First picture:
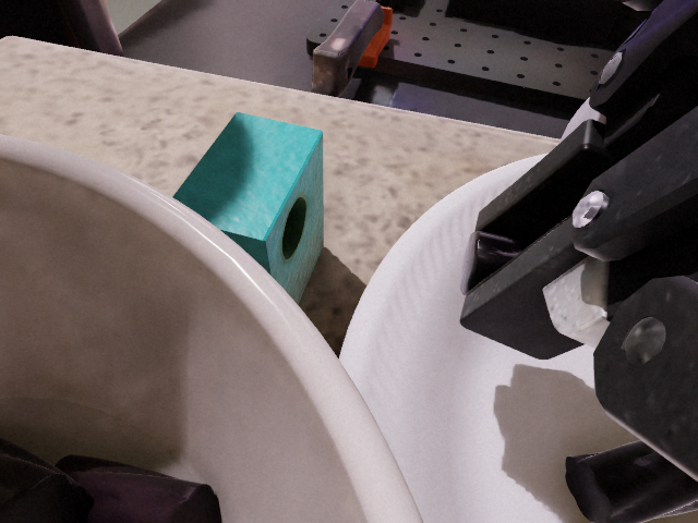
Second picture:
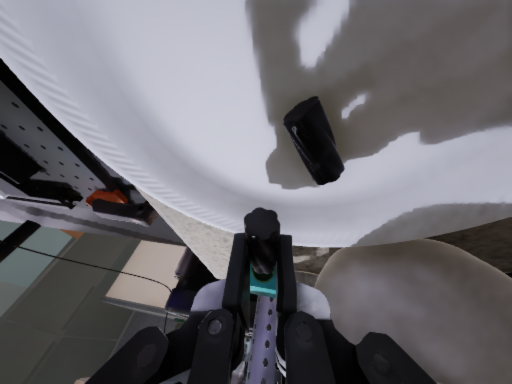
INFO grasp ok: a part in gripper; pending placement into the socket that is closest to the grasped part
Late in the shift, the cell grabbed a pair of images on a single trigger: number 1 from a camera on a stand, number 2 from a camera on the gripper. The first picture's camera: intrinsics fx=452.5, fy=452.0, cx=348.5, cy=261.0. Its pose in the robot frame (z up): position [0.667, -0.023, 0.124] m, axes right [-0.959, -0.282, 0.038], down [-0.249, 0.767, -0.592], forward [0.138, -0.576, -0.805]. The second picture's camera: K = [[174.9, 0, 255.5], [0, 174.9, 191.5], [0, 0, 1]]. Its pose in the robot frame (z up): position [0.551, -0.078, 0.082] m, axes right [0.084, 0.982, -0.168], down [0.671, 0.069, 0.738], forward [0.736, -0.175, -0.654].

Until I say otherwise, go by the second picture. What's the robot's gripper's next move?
Move the part 1 mm left and 10 mm to the far side. Then push it straight in.
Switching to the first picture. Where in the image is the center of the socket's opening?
(294, 228)
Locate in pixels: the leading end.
(464, 261)
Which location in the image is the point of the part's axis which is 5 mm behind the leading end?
(486, 267)
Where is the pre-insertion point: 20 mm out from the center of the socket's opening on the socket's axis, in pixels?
(369, 247)
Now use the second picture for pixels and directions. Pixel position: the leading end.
(263, 261)
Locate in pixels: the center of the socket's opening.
(262, 269)
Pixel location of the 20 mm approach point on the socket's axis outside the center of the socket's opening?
(261, 260)
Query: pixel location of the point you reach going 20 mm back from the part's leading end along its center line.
(261, 245)
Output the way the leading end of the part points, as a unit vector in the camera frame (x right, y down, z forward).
[0.07, 0.69, 0.72]
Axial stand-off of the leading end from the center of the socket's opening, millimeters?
43 mm
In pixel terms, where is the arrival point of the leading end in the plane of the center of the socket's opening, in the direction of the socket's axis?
(266, 282)
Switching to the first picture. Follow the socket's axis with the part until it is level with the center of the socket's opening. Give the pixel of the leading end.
(286, 216)
